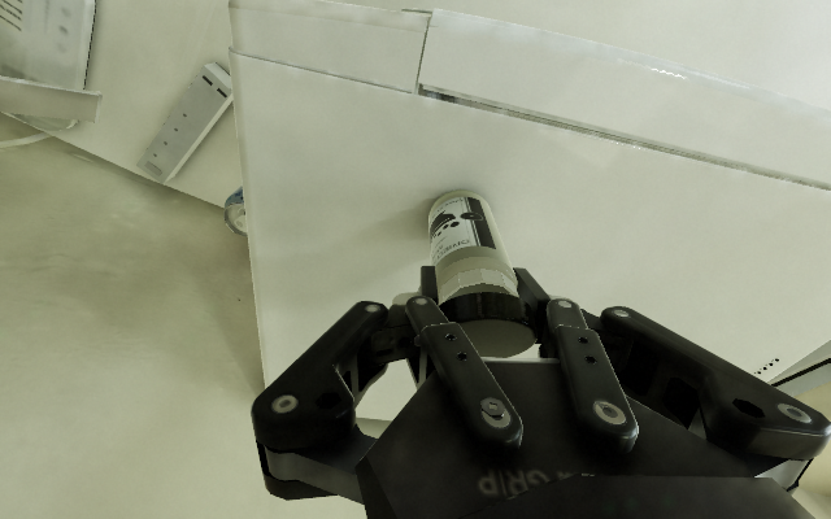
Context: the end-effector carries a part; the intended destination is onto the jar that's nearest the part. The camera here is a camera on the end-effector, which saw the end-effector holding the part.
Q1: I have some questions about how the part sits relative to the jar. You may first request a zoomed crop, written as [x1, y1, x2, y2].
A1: [370, 210, 560, 400]
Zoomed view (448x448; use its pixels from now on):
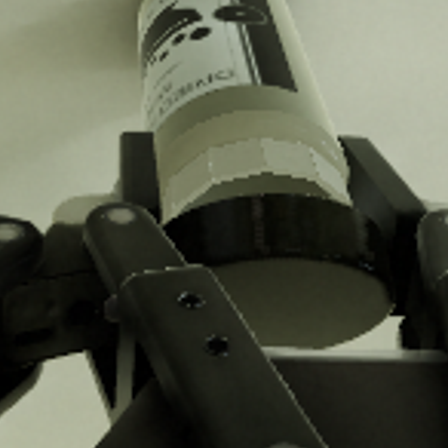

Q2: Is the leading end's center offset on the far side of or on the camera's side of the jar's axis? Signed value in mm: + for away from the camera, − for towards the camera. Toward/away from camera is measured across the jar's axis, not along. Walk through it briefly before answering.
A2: Leading end at (261, 255), jar at (258, 240)
Gap along the axis ≈ 6.2 mm
Pushed straight on, it lands at (256, 231)
Its miss has a component of 9.6 px towards the camera
Scale that way ≈ 3.52 px/mm
Offset = 9.6 / 3.52 = 2.7 mm
Answer: -2.7

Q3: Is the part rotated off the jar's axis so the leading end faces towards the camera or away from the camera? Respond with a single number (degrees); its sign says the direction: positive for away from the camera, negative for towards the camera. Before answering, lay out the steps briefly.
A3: Leading end at (261, 255)
10 mm back along its center line: (267, 304)
If it were straight, that would be at (270, 296)
The difference has a component of 8.7 px away from the camera
At about 3.57 px/mm, that's 8.7 / 3.57 = 2.4 mm
Its tail end leans asin(2.4 / 10) = 14° that way, so its leading end points towards the camera
Answer: -14

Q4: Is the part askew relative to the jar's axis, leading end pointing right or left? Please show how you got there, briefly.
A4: Leading end at (261, 255)
10 mm back along its center line: (267, 304)
If it were straight, that would be at (270, 296)
The difference has a component of 4.8 px left
At about 5.6 px/mm, that's 4.8 / 5.6 = 0.9 mm
Its tail end leans asin(0.9 / 10) = 5° that way, so its leading end points right
Answer: right
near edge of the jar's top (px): (243, 169)
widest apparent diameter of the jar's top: 195 px
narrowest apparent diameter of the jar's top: 133 px
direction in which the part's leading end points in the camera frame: [0.02, -0.79, 0.61]
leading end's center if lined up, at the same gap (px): (263, 264)
